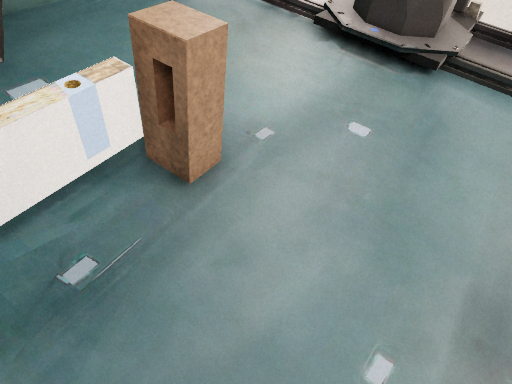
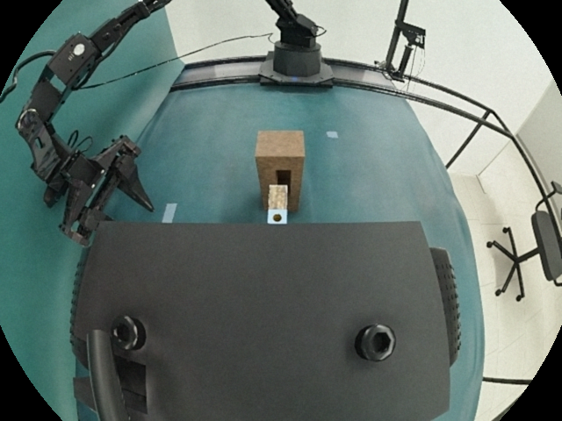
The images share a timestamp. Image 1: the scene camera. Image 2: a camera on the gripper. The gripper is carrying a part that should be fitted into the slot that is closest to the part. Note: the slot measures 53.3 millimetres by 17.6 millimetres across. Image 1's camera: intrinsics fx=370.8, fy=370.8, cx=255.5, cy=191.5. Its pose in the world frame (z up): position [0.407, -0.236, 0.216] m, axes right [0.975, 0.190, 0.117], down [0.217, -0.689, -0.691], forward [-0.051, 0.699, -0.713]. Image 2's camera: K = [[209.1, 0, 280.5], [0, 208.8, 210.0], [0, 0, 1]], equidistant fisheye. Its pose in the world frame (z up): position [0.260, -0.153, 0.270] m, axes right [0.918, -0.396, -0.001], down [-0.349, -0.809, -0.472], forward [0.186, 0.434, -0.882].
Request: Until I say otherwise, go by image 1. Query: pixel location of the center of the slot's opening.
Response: (165, 98)

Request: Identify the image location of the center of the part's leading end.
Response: (129, 99)

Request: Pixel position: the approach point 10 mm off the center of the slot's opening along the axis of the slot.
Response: (154, 104)

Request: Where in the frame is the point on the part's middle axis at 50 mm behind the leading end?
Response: (60, 136)

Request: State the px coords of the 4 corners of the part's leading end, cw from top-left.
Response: (113, 56), (132, 66), (143, 136), (127, 126)

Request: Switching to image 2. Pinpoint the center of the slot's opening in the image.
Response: (283, 184)

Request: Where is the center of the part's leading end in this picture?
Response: (278, 198)

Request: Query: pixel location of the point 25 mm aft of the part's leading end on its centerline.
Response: (277, 220)

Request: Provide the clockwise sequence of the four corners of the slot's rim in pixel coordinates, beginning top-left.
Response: (275, 169), (291, 170), (290, 196), (276, 196)

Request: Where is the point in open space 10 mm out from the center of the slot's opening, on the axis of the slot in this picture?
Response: (283, 191)

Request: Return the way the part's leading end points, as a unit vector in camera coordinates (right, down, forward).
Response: [0.02, -0.90, 0.44]

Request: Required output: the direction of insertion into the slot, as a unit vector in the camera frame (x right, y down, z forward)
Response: [0.02, -0.88, 0.47]

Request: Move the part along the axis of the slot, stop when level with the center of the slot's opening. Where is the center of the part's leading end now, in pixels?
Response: (279, 179)

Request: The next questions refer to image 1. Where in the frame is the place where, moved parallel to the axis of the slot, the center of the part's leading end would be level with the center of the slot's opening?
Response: (158, 84)

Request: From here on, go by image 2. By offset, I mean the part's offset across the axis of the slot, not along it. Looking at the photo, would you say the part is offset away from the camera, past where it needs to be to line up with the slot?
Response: No

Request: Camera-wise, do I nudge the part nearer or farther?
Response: farther

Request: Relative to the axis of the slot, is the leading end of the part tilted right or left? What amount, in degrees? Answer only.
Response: 0 deg

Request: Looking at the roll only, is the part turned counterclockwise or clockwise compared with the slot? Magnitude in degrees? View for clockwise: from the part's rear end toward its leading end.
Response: clockwise, 1 deg

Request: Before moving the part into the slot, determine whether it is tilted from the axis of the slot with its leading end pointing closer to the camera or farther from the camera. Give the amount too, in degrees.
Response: closer, 2 deg

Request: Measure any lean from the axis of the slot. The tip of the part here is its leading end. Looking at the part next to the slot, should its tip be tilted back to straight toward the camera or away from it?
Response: Its tip should be tilted back away from the camera.

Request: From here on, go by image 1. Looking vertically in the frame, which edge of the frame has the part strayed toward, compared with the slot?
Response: The top edge

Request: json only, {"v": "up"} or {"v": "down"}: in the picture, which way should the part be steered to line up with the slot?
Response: {"v": "down"}
